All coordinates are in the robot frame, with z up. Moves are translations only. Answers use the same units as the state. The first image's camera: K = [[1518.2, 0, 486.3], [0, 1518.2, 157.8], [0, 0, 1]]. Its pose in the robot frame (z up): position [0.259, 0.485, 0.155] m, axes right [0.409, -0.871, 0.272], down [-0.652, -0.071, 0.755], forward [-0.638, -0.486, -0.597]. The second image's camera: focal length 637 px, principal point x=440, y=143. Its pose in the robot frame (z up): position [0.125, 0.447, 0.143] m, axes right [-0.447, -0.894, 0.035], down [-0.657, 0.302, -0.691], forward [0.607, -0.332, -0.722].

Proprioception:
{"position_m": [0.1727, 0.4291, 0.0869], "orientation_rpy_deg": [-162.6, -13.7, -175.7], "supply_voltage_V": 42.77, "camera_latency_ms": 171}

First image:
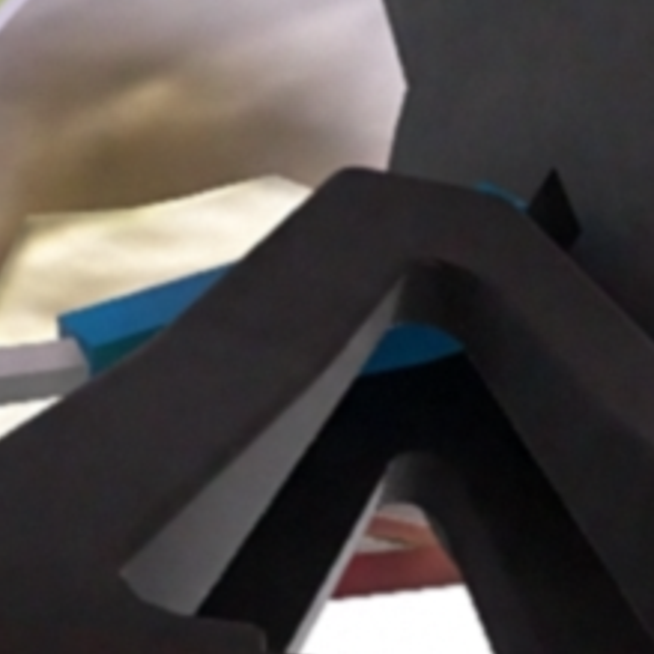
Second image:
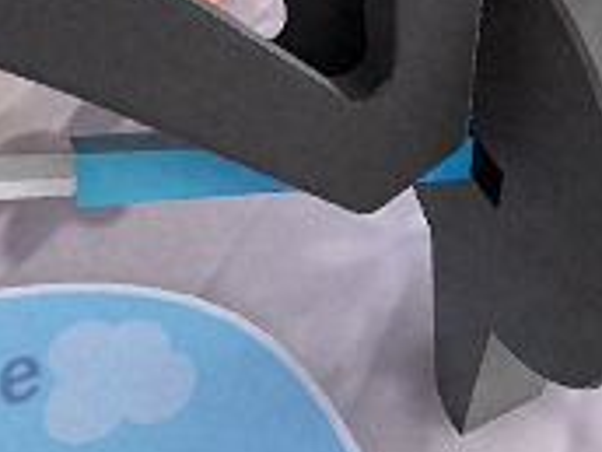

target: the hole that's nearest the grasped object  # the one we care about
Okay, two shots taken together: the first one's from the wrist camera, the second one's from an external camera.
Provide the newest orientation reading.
[-162.6, -13.7, -175.7]
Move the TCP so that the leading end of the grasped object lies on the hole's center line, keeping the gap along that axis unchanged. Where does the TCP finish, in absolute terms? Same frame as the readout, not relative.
[0.1716, 0.4291, 0.0852]
